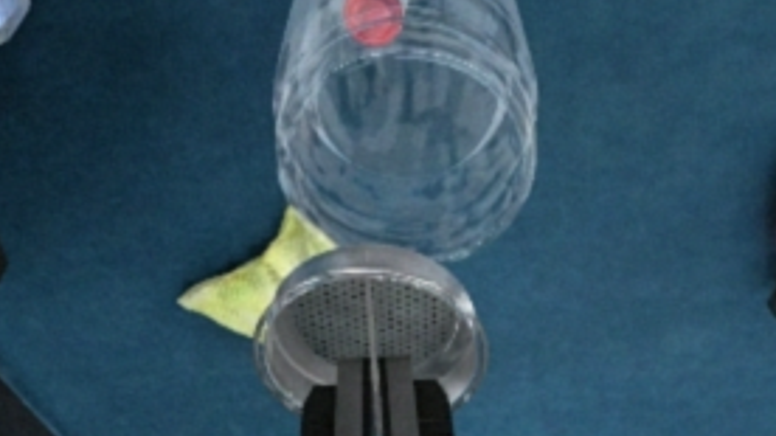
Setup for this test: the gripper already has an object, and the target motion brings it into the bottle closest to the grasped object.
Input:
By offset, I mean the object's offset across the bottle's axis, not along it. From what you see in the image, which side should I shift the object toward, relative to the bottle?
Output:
The right
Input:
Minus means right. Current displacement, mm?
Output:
7.3 mm
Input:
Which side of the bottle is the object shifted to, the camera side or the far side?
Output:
The far side, 24.9 mm.
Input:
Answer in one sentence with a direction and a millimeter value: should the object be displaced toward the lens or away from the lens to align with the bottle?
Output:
It should be displaced 24.9 mm toward the lens.
